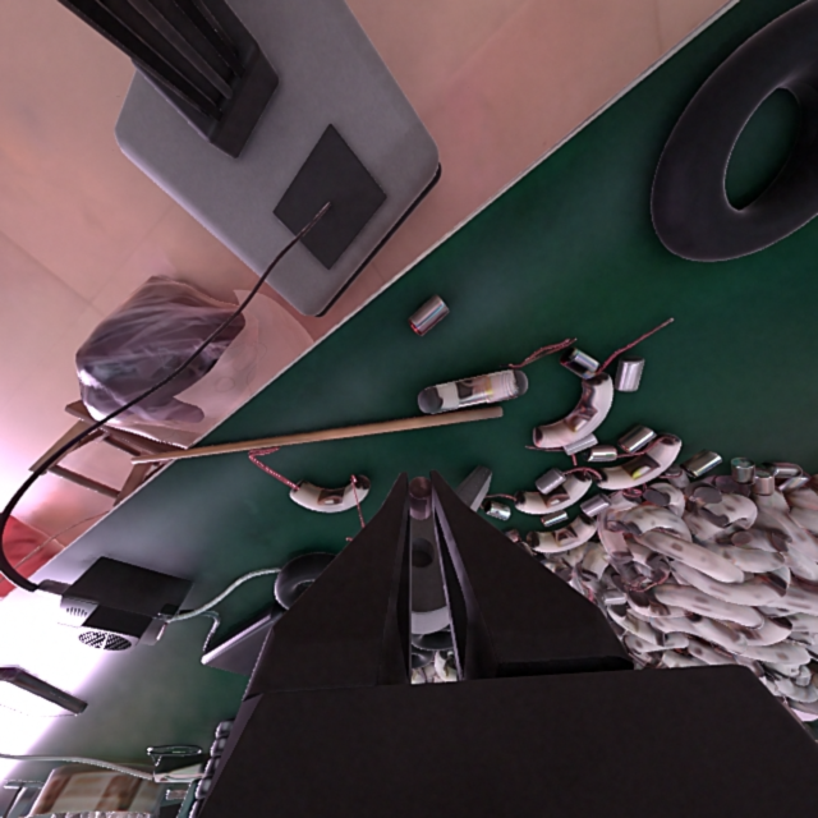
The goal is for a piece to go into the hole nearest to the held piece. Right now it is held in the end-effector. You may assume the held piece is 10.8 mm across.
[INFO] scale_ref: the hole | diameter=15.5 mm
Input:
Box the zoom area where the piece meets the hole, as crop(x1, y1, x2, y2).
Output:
crop(350, 480, 520, 650)
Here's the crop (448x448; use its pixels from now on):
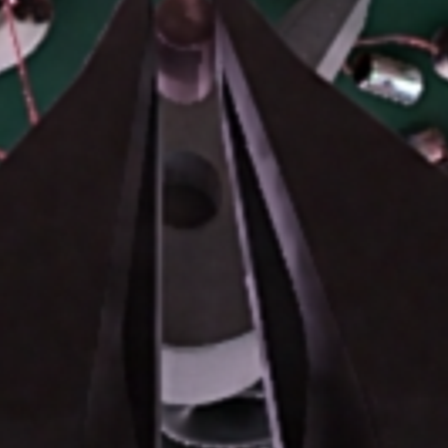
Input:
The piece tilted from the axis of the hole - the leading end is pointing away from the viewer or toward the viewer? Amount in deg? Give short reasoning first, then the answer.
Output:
Leading end at [184, 74]
10 mm back along its center line: [185, 44]
If it were straight, that would be at [185, 36]
The difference has a component of 8.1 px toward the viewer
At about 4.57 px/mm, that's 8.1 / 4.57 = 1.8 mm
Its rear end leans asin(1.8 / 10) = 10° that way, so its leading end points away from the viewer
Answer: 10° away
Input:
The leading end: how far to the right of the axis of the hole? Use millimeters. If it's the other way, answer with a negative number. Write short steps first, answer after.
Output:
Leading end at [184, 74], hole at [182, 188]
Gap along the axis ≈ 26.2 mm
Pushed straight in, it lands at [180, 162]
Its miss has a component of 3.0 px to the left
Scale that way ≈ 5.08 px/mm
Offset = 3.0 / 5.08 = 0.6 mm
Answer: -0.6
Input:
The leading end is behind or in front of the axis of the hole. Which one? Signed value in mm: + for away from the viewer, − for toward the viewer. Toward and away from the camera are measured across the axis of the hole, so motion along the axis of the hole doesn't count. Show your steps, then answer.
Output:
Leading end at [184, 74], hole at [182, 188]
Gap along the axis ≈ 26.2 mm
Pushed straight in, it lands at [180, 162]
Its miss has a component of 25.0 px away from the viewer
Scale that way ≈ 4.89 px/mm
Offset = 25.0 / 4.89 = 5.1 mm
Answer: +5.1
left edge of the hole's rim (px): [142, 185]
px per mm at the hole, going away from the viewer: 5.1
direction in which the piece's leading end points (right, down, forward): [0.00, 0.77, 0.64]
